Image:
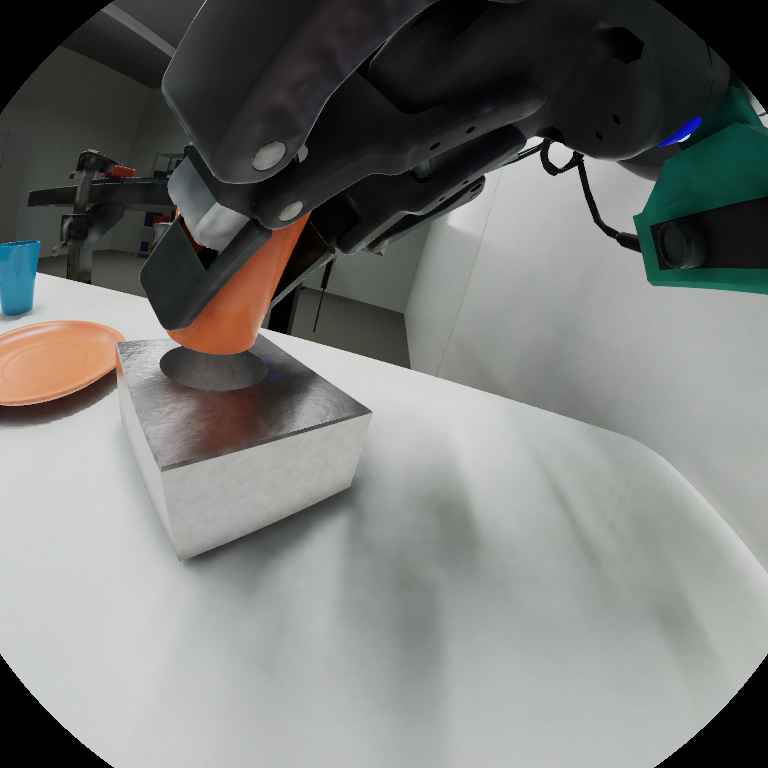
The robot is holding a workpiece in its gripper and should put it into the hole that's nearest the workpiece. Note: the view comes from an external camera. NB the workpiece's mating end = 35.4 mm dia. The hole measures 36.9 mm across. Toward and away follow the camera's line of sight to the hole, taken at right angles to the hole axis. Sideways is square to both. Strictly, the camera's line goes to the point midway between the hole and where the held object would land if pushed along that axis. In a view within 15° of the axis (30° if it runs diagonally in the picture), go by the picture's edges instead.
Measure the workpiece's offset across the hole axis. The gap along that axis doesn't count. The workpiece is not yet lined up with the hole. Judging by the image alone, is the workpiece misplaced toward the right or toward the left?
Toward the left

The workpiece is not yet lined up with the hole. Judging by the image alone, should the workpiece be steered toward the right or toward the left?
Toward the right

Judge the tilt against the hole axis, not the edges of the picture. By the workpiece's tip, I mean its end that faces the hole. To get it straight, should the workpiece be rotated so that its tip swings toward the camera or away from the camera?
Toward the camera

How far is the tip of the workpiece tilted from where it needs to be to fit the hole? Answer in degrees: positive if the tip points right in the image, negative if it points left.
-4.5°

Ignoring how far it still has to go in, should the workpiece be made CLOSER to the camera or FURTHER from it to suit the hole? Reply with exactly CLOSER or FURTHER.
CLOSER

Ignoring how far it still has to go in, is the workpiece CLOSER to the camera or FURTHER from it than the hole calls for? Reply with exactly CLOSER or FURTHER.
FURTHER

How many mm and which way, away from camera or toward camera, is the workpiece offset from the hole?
2.9 mm away from the camera.
